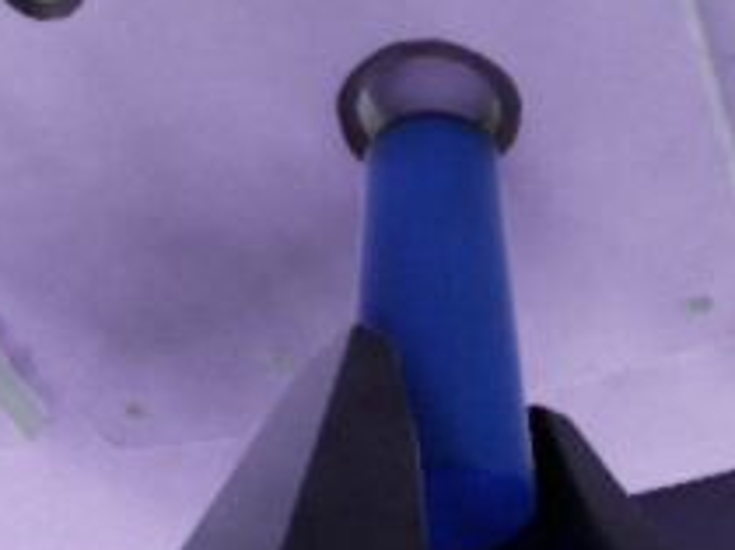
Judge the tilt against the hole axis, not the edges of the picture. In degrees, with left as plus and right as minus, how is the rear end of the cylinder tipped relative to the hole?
-2°

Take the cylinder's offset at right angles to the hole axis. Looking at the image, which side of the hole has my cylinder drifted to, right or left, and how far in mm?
Right, 0.6 mm

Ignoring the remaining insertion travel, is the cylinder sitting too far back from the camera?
Yes.
